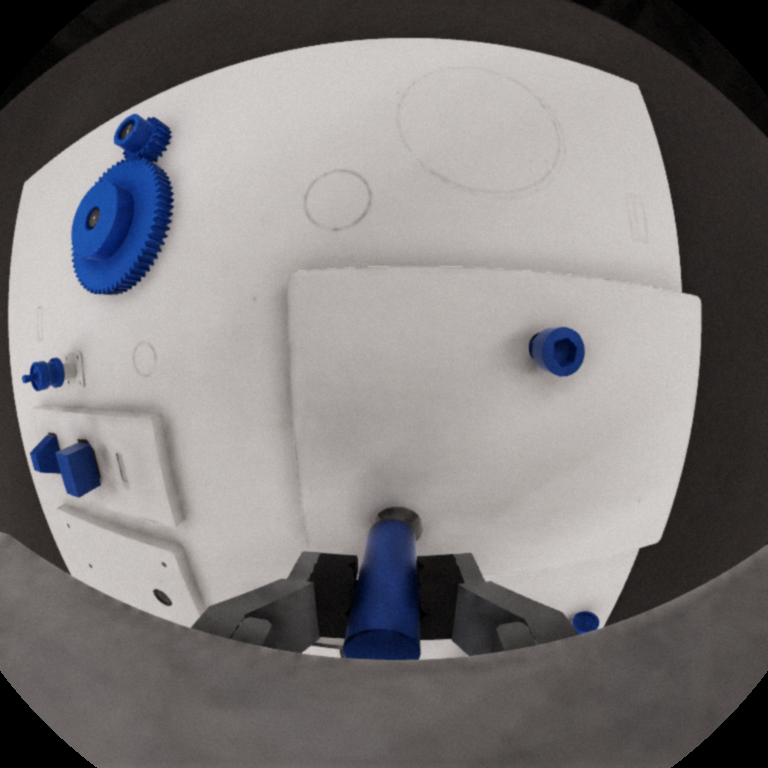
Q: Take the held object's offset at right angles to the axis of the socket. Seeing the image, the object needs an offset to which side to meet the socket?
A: The right
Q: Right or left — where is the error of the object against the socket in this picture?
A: Left
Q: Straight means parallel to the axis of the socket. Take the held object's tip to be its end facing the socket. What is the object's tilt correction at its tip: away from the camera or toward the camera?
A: The tip needs 5° toward the camera.
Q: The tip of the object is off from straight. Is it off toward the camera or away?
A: away
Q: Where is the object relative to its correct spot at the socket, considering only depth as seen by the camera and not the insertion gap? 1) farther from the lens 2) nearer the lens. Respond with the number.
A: 1
